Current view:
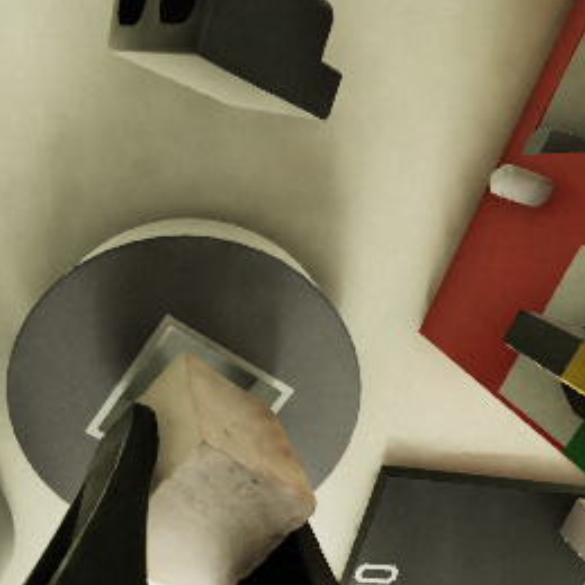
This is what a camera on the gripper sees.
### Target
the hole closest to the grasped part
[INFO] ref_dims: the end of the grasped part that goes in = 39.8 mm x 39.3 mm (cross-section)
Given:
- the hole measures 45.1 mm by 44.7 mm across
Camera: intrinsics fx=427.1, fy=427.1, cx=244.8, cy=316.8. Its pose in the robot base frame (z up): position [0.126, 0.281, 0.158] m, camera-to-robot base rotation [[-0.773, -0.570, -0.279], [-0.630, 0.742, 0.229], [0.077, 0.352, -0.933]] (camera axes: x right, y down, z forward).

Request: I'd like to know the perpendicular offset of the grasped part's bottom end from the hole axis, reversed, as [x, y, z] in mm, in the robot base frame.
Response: [0.1, 0.2, 0.0]
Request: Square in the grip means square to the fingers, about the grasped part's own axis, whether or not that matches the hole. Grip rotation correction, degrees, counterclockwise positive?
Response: +6°
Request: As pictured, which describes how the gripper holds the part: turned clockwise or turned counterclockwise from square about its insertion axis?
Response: It's held turned clockwise from square.
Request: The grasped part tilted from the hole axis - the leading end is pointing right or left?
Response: left
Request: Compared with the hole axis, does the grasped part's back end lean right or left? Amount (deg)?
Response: right, 9 degrees
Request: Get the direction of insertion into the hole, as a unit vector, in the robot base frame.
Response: [0.00, 0.00, -1.00]
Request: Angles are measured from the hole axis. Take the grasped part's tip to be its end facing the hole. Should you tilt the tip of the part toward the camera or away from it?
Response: away
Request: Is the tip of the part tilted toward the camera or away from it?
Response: toward
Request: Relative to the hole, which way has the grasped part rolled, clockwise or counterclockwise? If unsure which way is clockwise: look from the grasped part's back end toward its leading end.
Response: clockwise
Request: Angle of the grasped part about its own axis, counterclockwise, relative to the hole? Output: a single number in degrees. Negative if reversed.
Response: -8
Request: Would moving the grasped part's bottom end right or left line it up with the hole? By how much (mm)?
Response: left, 0.1 mm
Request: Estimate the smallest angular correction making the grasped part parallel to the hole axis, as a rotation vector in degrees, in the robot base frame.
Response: [-3, 9, 0]
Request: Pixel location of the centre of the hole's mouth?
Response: [190, 410]
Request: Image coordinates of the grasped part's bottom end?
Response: [189, 424]
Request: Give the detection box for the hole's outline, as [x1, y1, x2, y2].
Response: [96, 324, 283, 484]
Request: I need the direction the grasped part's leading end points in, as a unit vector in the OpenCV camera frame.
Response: [-0.23, -0.40, 0.89]
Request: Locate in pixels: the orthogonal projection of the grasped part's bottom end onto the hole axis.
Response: [188, 425]
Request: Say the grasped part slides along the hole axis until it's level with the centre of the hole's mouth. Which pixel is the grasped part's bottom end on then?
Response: [190, 410]
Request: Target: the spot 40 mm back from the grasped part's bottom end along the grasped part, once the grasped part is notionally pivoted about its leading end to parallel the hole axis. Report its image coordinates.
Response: [181, 527]
